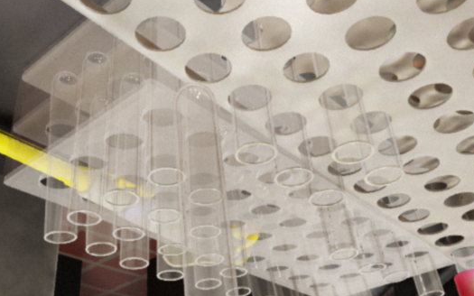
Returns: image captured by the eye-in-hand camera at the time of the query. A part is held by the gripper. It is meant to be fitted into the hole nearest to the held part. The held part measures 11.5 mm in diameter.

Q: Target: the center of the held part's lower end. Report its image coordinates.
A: [192, 87]
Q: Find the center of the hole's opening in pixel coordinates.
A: [208, 68]
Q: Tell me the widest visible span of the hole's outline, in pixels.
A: 47 px
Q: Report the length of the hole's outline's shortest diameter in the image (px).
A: 30 px
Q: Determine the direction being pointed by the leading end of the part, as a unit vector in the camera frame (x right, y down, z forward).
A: [-0.08, -0.81, 0.58]
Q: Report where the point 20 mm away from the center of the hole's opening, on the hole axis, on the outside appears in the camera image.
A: [212, 129]
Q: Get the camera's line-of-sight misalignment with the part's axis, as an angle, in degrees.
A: 52 degrees
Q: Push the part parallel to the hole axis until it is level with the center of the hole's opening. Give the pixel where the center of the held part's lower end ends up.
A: [192, 77]
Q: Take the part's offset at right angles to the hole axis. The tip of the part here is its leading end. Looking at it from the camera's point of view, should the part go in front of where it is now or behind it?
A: front
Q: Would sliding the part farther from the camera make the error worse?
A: Yes
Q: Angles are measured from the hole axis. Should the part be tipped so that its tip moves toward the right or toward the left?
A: Its tip should move toward the right.
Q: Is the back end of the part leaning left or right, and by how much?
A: Right, 2°
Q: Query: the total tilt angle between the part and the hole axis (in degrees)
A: 2 degrees
